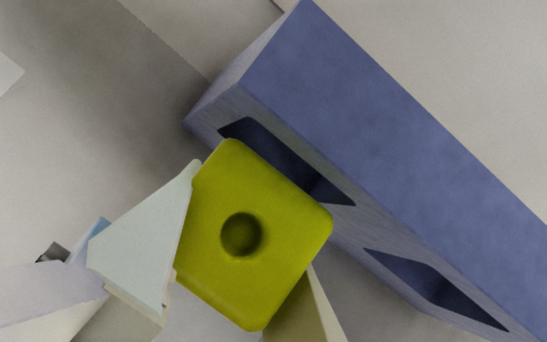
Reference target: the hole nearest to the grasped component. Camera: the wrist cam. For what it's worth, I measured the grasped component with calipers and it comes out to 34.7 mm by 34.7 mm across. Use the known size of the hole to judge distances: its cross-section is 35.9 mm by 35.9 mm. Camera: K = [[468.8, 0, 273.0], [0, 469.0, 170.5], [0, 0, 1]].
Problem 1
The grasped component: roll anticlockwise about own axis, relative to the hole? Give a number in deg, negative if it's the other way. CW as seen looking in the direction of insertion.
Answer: 8

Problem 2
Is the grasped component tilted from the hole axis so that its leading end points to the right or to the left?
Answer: Right

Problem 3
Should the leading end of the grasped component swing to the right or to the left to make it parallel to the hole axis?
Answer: Left

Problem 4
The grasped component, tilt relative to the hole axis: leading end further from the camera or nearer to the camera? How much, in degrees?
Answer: Nearer, 1°

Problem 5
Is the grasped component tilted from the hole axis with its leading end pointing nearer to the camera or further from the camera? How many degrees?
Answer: Nearer, 1°

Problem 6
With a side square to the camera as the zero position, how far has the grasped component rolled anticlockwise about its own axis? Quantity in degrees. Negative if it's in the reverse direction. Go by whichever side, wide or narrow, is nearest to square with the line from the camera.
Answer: -8

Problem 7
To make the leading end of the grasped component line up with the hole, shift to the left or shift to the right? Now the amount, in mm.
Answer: Left, 1 mm

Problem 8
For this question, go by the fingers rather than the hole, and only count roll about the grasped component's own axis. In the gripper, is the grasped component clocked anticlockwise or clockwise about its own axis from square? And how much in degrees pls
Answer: Anticlockwise, 8°
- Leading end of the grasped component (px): (272, 180)
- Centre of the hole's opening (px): (280, 165)
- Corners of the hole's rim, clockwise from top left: (214, 130), (249, 114), (360, 206), (302, 200)
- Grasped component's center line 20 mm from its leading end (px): (227, 239)
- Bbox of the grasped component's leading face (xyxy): [216, 131, 342, 219]
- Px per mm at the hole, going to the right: 3.6
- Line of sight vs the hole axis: 76°
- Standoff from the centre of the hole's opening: 5 mm
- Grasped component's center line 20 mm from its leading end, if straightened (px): (229, 241)
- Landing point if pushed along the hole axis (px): (282, 166)
